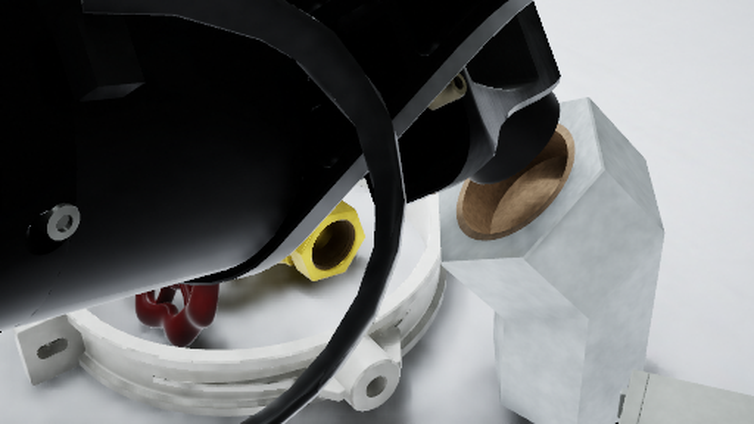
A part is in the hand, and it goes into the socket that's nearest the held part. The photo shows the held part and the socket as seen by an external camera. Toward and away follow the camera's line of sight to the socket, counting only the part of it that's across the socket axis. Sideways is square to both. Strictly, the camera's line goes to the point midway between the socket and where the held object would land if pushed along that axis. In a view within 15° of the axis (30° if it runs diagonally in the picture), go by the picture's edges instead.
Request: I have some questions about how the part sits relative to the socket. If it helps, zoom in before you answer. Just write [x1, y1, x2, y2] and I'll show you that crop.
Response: [410, 100, 650, 340]
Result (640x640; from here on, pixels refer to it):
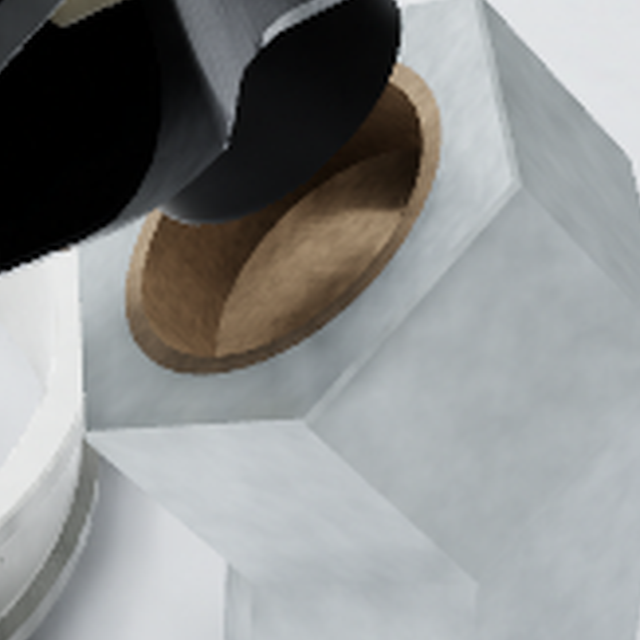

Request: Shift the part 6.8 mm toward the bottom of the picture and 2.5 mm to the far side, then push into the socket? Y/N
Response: No. Swing the part's tail end 2° to the near side, pivoting on its leading end. Then make that move, and guide it straight in.

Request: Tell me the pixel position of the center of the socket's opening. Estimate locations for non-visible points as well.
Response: (277, 212)

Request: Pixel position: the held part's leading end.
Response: (277, 103)

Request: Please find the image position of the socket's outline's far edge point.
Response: (213, 145)

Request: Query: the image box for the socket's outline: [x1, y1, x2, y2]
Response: [142, 74, 422, 355]

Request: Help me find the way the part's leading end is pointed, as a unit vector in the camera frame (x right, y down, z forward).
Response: [0.67, 0.58, 0.47]

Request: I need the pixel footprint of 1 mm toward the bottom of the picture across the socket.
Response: 11.2

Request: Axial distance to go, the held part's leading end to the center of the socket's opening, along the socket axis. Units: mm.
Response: 9.8 mm

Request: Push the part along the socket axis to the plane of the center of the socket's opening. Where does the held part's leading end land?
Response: (343, 169)

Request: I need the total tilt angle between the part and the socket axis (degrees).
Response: 2°
